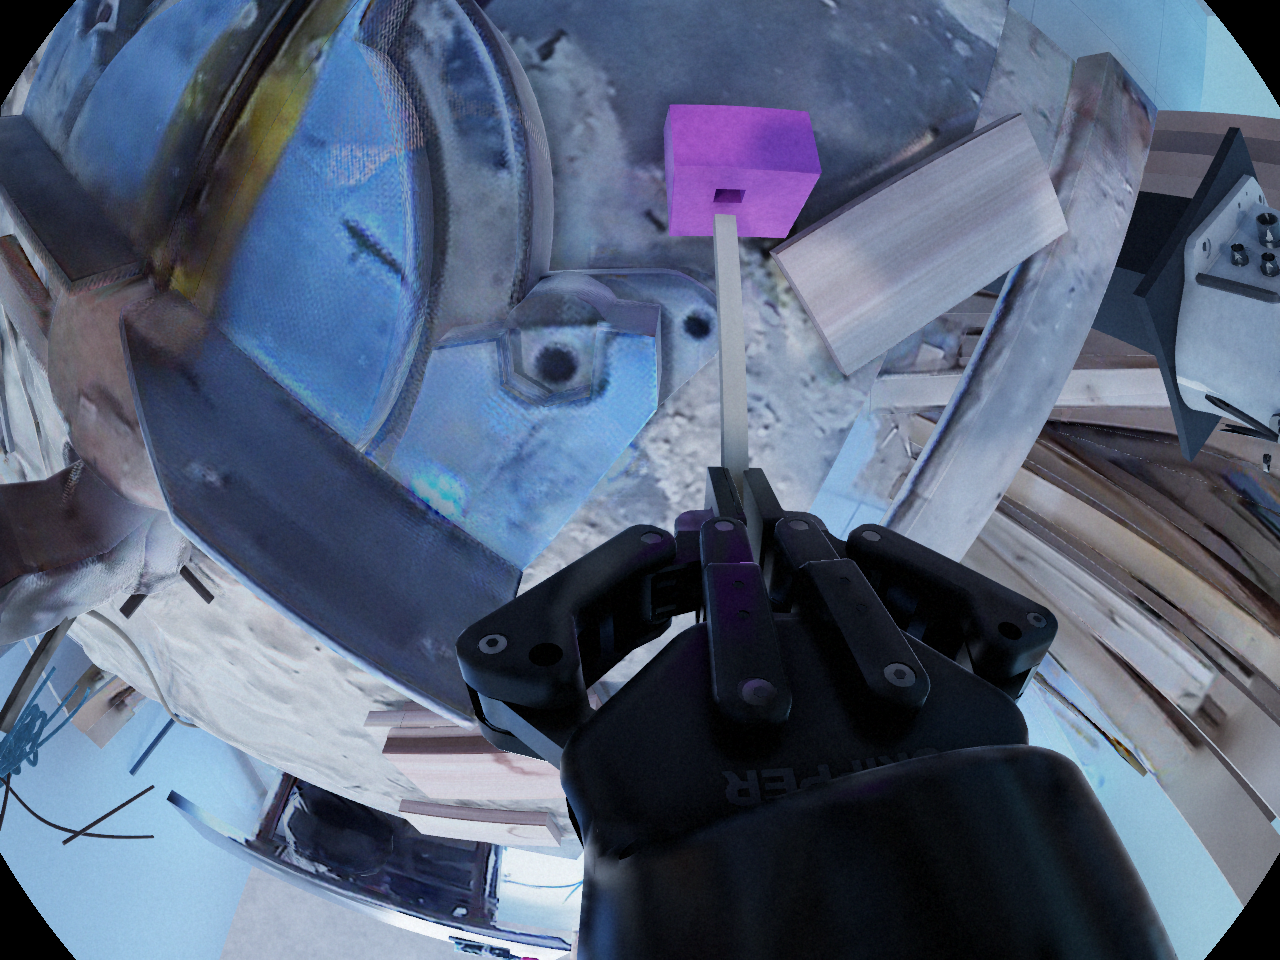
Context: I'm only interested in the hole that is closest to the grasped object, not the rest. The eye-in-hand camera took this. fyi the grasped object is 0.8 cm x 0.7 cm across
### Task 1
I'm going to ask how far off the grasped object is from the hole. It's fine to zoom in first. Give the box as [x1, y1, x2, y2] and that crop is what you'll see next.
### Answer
[640, 150, 780, 290]
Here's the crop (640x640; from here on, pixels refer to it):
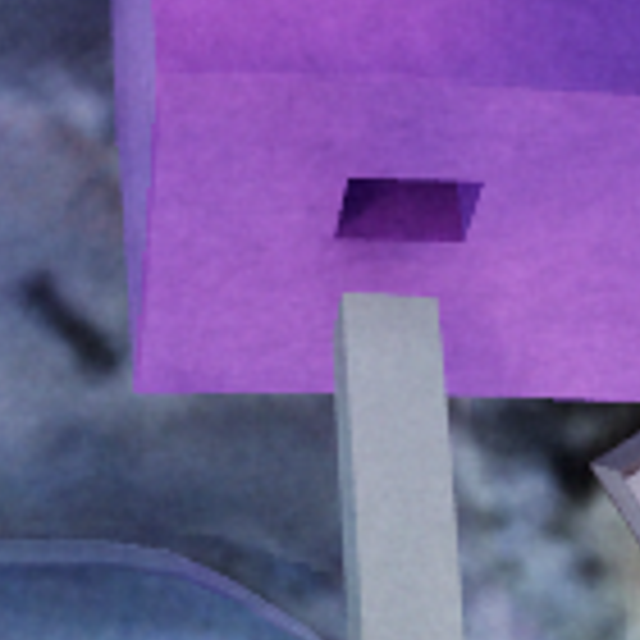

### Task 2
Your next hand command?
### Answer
Tilt the grasped object's rear end 7° to the far side, pivoting on its leading end. Shift the grasped object 3 mm right and 6 mm to the near side. Then slide it straight in.
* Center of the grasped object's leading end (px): (383, 318)
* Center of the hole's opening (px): (407, 210)
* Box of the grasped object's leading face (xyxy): [331, 291, 437, 343]
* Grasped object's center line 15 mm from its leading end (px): (394, 462)
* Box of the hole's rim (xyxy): [334, 177, 483, 242]
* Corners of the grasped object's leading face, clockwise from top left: (342, 291), (437, 298), (423, 343), (331, 338)
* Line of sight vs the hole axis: 59°
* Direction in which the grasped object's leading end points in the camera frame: [0.01, -0.99, 0.11]
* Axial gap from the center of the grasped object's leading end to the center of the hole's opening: 7 mm
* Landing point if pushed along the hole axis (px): (376, 249)
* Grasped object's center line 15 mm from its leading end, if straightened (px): (398, 472)
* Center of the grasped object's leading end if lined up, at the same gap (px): (415, 280)
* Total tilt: 7°
